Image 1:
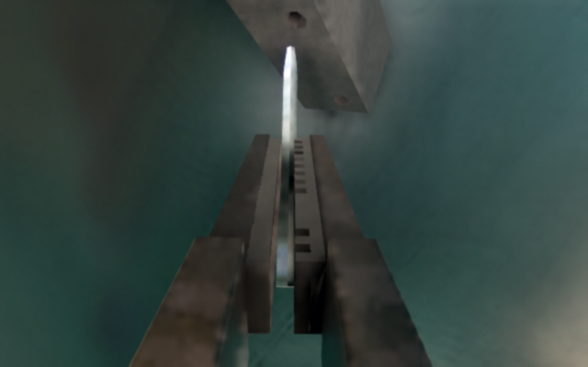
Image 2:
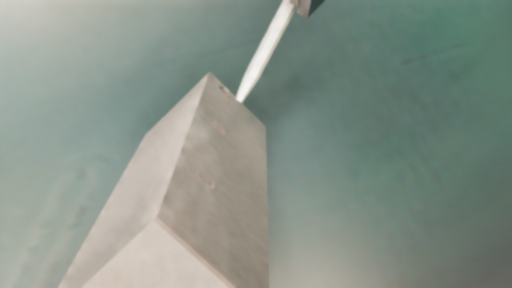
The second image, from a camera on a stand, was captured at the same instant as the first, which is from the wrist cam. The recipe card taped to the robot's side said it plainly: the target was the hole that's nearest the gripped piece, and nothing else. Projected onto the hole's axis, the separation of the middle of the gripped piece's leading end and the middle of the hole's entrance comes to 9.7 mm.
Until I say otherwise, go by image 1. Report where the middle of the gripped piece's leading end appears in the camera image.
(290, 48)

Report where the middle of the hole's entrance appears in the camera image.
(296, 20)

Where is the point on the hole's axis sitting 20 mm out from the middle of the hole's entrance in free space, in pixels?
(273, 76)

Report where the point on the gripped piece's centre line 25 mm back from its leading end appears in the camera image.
(289, 126)

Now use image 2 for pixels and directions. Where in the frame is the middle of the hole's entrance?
(218, 127)

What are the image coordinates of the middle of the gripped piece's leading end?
(238, 100)

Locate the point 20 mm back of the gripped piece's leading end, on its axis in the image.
(271, 39)

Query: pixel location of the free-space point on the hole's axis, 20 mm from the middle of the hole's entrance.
(267, 80)

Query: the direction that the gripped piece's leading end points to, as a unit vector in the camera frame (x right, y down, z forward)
[-0.47, 0.87, 0.16]

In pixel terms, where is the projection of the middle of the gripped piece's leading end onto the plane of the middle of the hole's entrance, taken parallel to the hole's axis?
(215, 123)

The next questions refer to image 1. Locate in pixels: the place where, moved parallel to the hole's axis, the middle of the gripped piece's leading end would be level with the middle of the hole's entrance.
(301, 22)

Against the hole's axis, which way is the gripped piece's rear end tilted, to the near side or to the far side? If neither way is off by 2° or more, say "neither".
Near side

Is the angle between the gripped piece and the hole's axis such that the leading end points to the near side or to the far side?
Far side

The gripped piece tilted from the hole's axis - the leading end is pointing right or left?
Left

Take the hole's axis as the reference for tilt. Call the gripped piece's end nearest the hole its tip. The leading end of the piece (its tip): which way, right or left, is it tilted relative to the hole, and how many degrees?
Left, 18°
